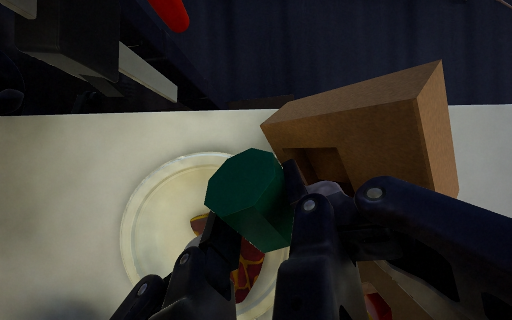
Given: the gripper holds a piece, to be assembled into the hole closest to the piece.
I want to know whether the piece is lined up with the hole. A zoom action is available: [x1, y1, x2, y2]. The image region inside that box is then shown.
[220, 60, 480, 320]
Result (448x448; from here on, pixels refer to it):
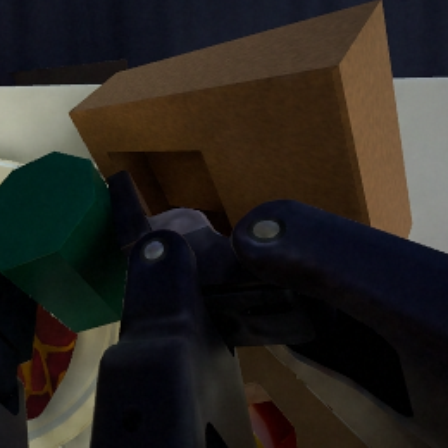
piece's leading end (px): (99,195)
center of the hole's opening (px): (169,198)
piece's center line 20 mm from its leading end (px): (62,244)
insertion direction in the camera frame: [0.66, -0.61, 0.44]
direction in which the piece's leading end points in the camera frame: [0.60, -0.73, 0.33]
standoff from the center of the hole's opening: 20 mm
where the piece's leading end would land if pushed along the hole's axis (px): (134,159)
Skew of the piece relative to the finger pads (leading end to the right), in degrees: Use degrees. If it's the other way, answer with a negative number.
+50
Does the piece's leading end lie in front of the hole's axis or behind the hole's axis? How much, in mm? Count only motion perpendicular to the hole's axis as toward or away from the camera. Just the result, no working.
5 mm in front
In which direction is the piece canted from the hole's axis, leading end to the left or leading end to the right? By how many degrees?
6° left
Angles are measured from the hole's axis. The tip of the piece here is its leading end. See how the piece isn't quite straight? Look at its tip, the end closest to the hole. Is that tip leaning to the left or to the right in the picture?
Left
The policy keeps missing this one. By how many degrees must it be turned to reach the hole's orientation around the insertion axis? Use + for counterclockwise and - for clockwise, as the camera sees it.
11°
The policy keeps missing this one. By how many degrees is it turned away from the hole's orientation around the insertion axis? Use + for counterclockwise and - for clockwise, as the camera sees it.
-11°
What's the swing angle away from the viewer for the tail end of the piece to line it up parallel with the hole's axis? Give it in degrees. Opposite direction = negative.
-9
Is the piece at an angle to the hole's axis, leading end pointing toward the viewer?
yes
